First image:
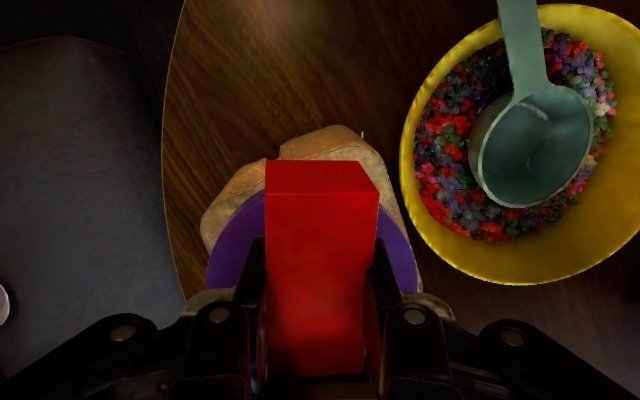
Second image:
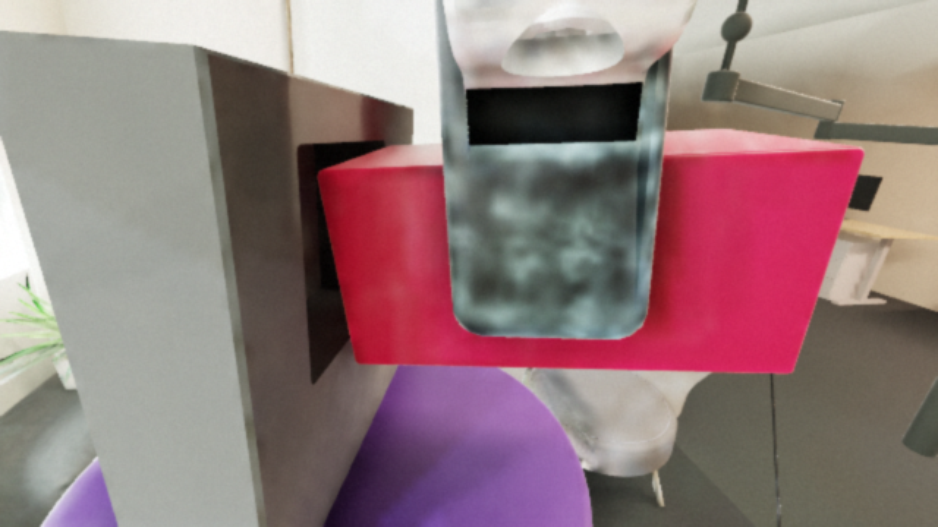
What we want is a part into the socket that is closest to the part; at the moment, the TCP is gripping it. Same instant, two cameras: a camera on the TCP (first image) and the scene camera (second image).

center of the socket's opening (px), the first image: (317, 351)
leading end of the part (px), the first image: (311, 344)
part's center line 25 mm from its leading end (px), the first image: (314, 279)
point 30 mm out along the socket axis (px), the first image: (318, 267)
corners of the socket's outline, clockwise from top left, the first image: (271, 325), (359, 324), (373, 382), (263, 384)
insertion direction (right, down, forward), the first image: [-0.01, 0.97, 0.25]
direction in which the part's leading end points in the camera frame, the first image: [-0.04, 0.93, 0.37]
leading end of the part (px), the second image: (373, 242)
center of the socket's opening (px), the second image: (354, 243)
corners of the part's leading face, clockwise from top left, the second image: (313, 170), (387, 145), (406, 282), (354, 366)
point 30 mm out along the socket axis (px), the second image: (538, 263)
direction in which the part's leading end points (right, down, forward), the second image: [-0.99, 0.01, 0.13]
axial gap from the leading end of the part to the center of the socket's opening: 2.5 mm
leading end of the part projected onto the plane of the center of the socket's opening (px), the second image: (358, 241)
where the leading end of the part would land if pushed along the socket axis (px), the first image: (311, 351)
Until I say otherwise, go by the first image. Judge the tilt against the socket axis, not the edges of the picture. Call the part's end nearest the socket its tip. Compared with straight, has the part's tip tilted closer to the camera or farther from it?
Farther from the camera.
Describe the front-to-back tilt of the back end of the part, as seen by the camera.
Leaning toward the camera
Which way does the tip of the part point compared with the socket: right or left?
Left
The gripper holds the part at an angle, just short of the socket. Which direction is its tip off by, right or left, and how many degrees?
Left, 2 degrees
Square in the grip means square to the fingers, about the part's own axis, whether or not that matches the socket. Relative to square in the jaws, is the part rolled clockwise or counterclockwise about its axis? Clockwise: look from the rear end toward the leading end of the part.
counterclockwise
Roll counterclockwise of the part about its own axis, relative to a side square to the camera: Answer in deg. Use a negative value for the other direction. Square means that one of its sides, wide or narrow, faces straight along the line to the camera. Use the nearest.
7
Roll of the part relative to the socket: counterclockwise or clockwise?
counterclockwise
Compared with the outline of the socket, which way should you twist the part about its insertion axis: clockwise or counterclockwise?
Twist it clockwise.
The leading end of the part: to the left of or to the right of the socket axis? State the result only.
left
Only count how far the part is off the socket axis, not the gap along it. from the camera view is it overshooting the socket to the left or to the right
to the left
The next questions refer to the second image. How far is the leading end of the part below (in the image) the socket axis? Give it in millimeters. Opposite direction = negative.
-0.5
